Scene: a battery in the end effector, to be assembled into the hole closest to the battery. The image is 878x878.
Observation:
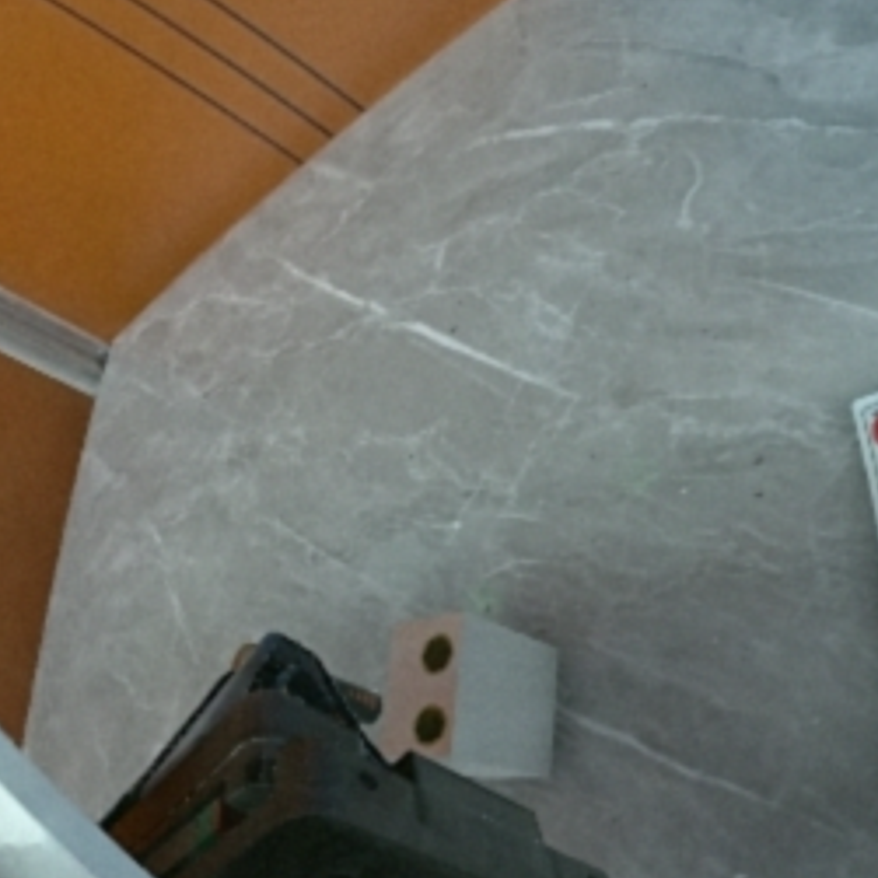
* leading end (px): [371, 709]
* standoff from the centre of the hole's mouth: 23.8 mm
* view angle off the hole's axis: 43°
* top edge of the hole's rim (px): [434, 707]
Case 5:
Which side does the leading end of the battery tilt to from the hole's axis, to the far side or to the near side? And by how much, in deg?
2° to the near side
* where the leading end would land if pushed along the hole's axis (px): [429, 724]
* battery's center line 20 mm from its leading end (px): [315, 689]
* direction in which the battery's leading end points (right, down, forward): [0.77, 0.45, 0.45]
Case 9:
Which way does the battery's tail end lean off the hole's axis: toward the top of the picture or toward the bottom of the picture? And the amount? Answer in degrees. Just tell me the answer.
3° up
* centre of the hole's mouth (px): [429, 725]
